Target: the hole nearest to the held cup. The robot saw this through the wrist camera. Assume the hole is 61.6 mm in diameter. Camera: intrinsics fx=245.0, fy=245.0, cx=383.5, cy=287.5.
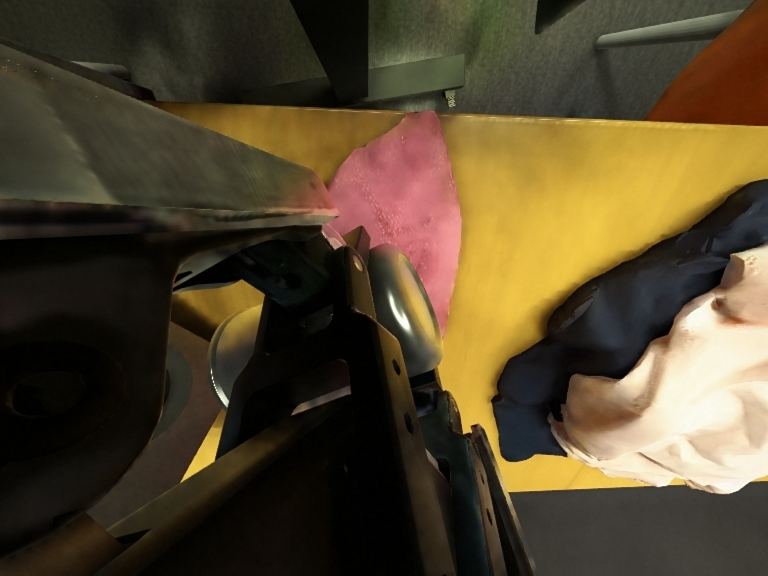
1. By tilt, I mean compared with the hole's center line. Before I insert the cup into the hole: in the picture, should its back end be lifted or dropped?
Dropped
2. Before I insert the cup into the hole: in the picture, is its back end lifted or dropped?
Lifted
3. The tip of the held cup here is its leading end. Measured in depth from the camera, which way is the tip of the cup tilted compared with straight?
Toward the camera
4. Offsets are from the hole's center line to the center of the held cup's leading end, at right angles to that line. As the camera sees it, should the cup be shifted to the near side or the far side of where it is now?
the near side
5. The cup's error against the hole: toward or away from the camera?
Away
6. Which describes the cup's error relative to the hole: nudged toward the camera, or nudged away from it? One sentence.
It's nudged away from the camera.
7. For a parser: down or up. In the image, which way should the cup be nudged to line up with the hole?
down
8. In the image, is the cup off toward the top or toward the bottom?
Top
